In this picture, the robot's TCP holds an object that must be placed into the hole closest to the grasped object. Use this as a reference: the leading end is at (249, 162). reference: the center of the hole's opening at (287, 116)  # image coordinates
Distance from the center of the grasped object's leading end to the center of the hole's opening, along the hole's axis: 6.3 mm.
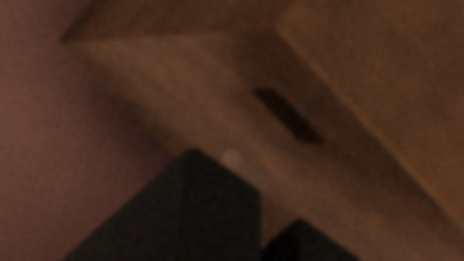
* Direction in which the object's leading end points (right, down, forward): [0.44, -0.80, 0.41]
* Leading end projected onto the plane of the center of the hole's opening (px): (293, 105)
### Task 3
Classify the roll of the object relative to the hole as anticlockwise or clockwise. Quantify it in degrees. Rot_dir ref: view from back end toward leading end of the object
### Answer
Hard to tell from this view: probably between 13 degrees clockwise and 14 degrees anticlockwise. I'd look again from closer, or from another side.
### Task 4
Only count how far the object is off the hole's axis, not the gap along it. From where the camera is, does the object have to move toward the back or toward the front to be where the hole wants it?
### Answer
back
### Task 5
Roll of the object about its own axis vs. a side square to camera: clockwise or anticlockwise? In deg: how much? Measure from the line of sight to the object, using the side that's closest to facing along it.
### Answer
Can't tell exactly from this view: probably between 21 degrees clockwise and 7 degrees anticlockwise. A closer look or another angle would help.
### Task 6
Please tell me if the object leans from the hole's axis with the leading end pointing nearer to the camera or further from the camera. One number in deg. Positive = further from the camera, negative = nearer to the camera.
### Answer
-1
